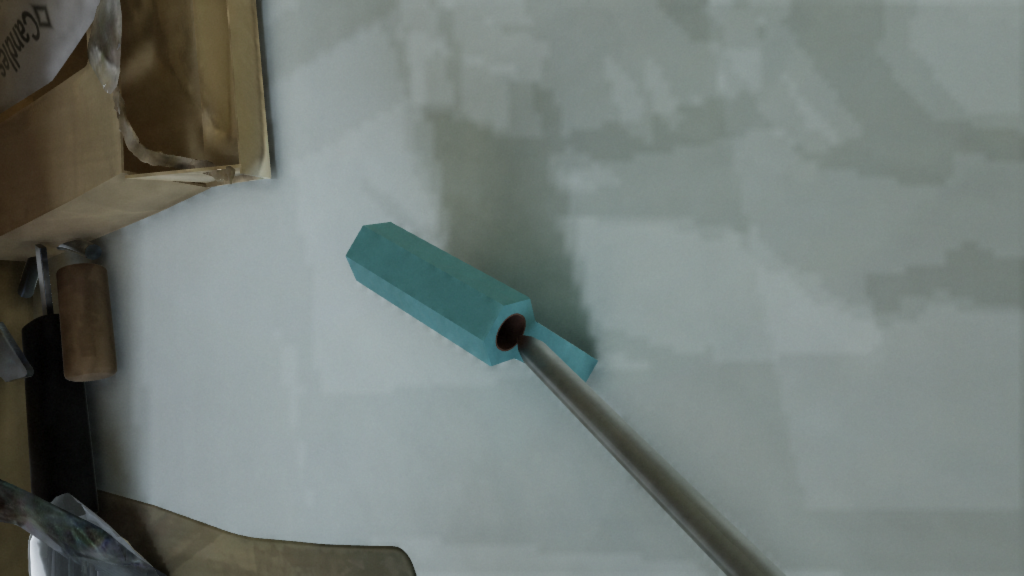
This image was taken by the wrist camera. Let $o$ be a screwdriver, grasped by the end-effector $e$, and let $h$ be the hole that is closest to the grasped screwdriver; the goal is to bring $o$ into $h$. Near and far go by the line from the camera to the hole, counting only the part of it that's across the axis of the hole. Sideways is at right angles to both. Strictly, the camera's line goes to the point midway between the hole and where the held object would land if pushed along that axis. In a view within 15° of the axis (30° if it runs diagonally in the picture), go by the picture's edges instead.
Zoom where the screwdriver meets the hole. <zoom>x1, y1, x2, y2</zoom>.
<zoom>460, 280, 610, 430</zoom>
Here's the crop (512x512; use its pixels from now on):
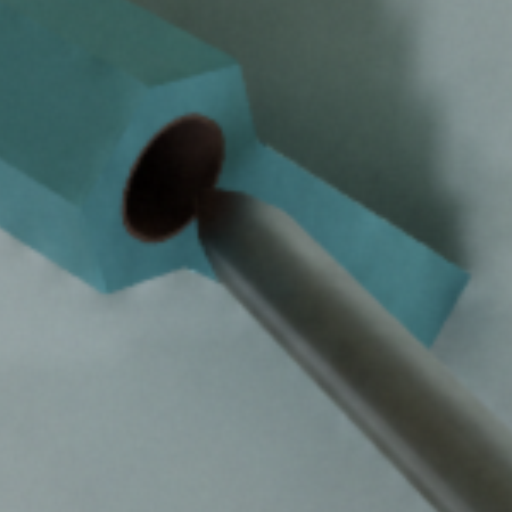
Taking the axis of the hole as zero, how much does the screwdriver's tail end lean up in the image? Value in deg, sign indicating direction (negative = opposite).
-9.3
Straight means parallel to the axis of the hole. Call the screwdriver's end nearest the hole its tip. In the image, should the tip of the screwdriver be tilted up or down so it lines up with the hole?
down
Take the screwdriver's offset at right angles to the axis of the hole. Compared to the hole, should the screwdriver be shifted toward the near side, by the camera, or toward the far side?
Toward the near side, 3.6 mm.
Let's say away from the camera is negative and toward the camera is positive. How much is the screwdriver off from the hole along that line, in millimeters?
-3.6 mm
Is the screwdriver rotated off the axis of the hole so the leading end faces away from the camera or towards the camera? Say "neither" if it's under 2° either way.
Away
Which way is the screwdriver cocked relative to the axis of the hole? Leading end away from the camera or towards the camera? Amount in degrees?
20.4° away
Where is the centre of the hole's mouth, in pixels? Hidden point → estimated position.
(173, 179)
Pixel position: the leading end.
(204, 197)
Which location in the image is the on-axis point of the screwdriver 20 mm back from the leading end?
(345, 343)
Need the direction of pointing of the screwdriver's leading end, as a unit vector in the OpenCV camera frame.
[-0.42, -0.39, 0.82]
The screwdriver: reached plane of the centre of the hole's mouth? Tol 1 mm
Yes
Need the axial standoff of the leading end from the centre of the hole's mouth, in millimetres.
0.5
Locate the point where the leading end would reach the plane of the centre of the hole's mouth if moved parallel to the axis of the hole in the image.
(199, 194)
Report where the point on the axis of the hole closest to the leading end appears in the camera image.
(179, 182)
